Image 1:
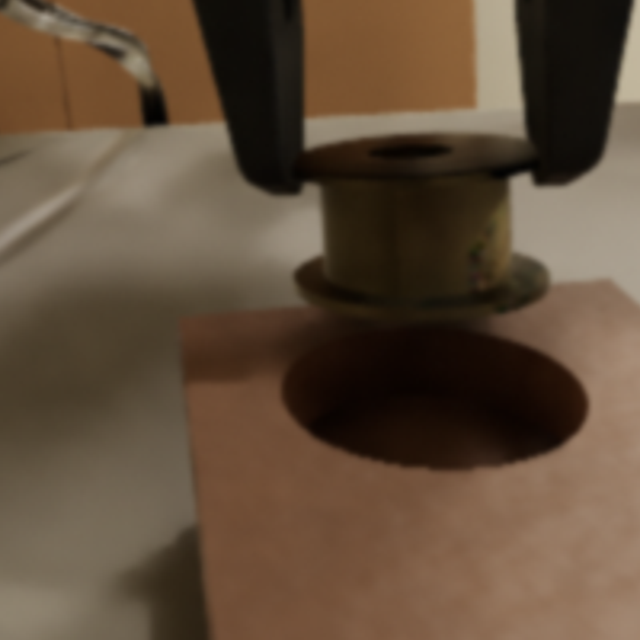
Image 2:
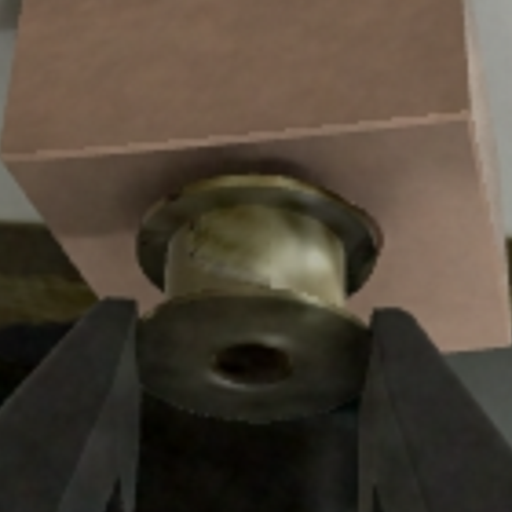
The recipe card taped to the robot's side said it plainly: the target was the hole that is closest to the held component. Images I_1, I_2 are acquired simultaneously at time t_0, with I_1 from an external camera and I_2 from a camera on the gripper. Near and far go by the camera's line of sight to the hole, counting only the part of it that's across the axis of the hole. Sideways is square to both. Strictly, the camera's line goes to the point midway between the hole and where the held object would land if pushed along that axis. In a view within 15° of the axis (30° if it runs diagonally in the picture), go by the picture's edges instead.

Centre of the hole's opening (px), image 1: [426, 389]
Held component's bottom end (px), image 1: [416, 283]
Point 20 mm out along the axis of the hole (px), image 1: [417, 154]
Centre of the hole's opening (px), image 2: [261, 243]
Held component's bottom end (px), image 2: [256, 247]
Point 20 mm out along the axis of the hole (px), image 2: [255, 445]
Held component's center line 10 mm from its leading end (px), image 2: [252, 347]
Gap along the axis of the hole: 5 mm
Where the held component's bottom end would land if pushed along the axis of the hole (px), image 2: [258, 194]
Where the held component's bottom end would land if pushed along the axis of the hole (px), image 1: [418, 337]

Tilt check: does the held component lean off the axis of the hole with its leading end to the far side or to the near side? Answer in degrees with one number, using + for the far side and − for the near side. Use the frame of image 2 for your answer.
7

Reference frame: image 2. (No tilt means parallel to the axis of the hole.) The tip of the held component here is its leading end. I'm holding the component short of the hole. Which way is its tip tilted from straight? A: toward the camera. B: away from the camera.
B

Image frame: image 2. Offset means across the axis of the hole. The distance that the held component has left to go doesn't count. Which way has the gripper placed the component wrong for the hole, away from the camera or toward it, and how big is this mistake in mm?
Toward the camera, 9 mm.

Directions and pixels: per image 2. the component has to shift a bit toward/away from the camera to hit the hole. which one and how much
away, 9 mm

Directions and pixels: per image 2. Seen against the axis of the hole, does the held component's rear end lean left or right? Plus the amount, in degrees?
0°
